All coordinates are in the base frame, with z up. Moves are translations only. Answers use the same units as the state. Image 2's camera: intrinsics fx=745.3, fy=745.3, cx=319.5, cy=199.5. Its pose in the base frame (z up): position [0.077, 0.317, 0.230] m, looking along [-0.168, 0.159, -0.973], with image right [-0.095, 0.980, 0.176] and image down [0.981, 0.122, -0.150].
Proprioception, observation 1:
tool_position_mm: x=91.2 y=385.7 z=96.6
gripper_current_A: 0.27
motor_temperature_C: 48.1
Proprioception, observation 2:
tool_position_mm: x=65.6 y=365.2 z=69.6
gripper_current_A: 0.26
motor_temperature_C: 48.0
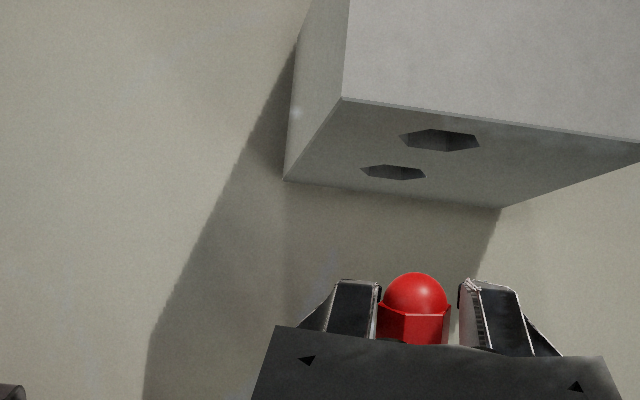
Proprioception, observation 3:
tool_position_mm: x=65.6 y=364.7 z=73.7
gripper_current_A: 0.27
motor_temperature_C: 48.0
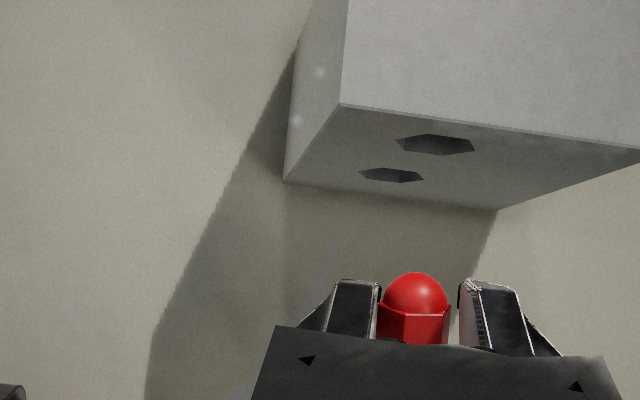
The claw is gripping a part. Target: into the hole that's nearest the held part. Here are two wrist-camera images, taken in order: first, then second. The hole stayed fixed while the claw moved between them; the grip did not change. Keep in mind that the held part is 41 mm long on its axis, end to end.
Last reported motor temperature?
48.0 C
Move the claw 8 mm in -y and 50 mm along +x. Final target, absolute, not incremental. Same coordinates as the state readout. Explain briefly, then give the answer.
Now at x=65.6 y=364.7 z=73.7
Move by x=50.0 y=-8.0 z=0.0
x: 65.6 + 50.0 = 115.6
y: 364.7 - 8.0 = 356.7
z: 73.7 + 0.0 = 73.7
Answer: x=115.6 y=356.7 z=73.7
